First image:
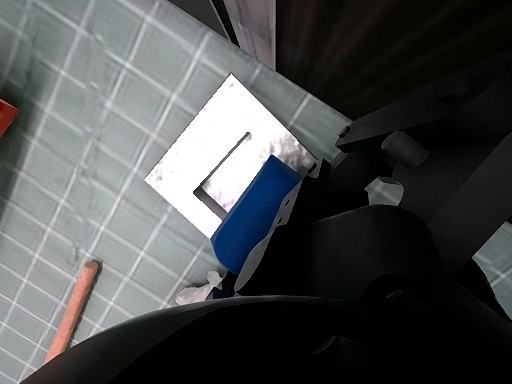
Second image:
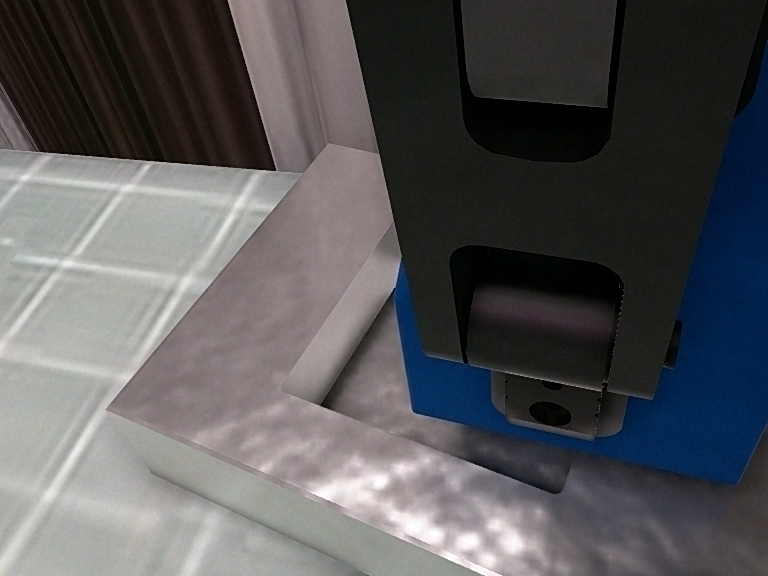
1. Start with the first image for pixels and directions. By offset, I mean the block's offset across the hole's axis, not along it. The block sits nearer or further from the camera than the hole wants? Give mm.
Further, 10 mm.
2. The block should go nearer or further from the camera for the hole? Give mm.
Nearer, 10 mm.
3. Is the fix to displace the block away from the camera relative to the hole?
No
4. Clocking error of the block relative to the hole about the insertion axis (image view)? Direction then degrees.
CCW 8 deg
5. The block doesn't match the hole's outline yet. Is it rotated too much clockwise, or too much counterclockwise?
It's rotated too much counterclockwise.
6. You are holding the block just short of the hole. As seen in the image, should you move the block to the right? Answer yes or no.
No
